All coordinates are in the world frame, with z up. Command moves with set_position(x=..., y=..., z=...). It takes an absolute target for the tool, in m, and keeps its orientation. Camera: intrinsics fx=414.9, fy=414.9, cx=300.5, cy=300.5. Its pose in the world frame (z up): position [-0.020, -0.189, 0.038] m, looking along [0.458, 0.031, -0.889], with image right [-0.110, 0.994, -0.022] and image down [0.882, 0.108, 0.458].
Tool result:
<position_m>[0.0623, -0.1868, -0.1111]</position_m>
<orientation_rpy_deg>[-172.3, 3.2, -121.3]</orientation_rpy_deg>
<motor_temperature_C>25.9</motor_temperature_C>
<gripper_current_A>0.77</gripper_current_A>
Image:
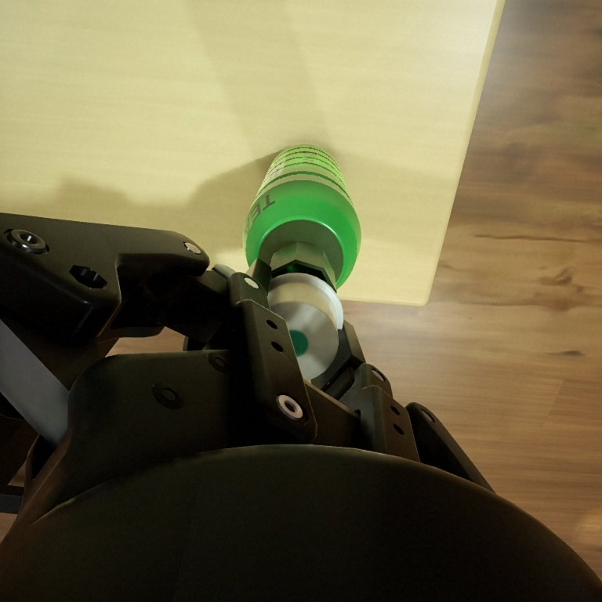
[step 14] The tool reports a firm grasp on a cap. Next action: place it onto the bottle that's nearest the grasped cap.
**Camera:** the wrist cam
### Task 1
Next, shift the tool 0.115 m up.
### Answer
set_position(x=0.0623, y=-0.1868, z=0.0039)
